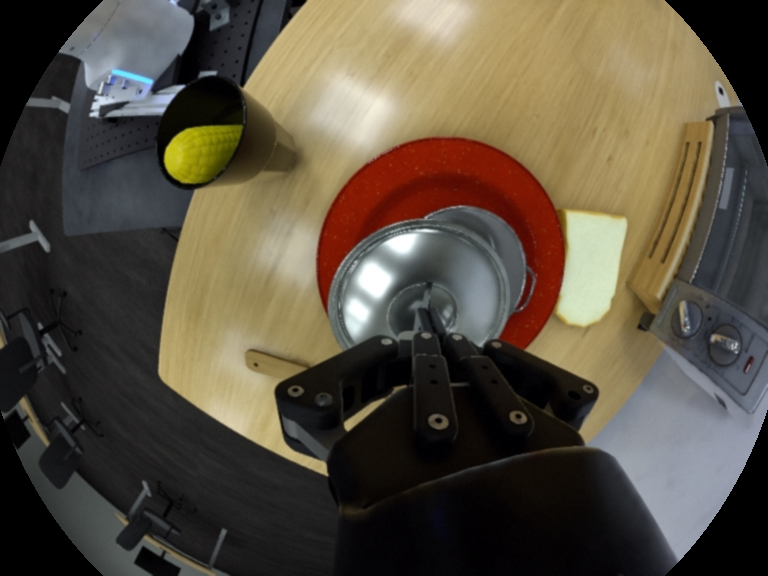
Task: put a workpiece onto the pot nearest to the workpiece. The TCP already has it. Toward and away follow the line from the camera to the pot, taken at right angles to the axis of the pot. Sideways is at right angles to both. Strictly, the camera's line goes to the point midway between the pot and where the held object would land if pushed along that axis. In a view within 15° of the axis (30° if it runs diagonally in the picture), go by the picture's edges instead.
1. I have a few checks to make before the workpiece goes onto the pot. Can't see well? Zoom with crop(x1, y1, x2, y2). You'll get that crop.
crop(190, 0, 620, 430)
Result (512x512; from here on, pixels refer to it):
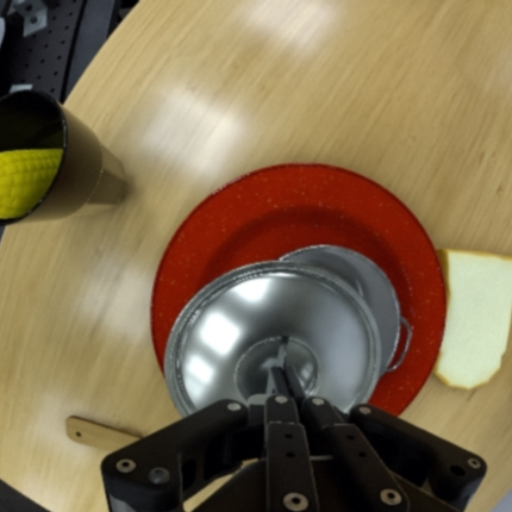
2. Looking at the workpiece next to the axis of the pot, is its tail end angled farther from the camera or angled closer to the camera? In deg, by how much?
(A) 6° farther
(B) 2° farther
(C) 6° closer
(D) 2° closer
A
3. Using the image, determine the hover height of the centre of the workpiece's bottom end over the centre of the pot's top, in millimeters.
45
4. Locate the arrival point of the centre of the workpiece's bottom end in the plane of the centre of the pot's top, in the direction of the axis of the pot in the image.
(268, 342)
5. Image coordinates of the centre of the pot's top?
(324, 333)
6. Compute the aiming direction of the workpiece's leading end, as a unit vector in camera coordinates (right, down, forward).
[-0.01, -0.41, 0.91]
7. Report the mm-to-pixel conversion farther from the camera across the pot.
1.3
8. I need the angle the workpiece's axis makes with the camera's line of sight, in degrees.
30
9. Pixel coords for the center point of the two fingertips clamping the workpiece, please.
(279, 382)
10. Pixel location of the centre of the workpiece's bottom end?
(276, 368)
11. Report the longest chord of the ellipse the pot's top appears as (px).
170
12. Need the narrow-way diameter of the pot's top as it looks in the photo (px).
158
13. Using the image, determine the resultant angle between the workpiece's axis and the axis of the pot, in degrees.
6
